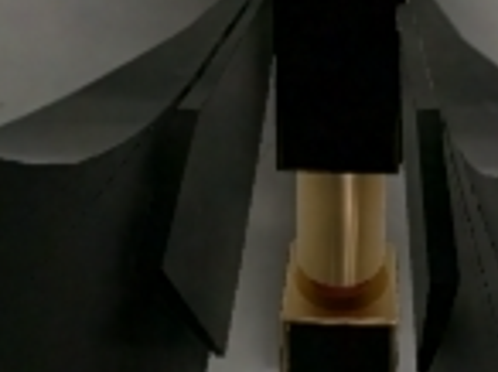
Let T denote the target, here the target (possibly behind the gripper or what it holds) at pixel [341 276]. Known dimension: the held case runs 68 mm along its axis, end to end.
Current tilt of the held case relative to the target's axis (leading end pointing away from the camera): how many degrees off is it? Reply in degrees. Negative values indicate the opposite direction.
1
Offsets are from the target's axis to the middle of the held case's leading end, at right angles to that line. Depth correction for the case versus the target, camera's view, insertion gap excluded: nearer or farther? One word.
farther
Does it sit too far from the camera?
No.
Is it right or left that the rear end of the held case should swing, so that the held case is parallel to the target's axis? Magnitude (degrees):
Right, 1°
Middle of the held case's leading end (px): [340, 277]
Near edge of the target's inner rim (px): [340, 311]
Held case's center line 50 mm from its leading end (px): [343, 51]
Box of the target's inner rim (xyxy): [294, 245, 388, 311]
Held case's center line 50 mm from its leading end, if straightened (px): [347, 50]
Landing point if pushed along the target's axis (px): [340, 282]
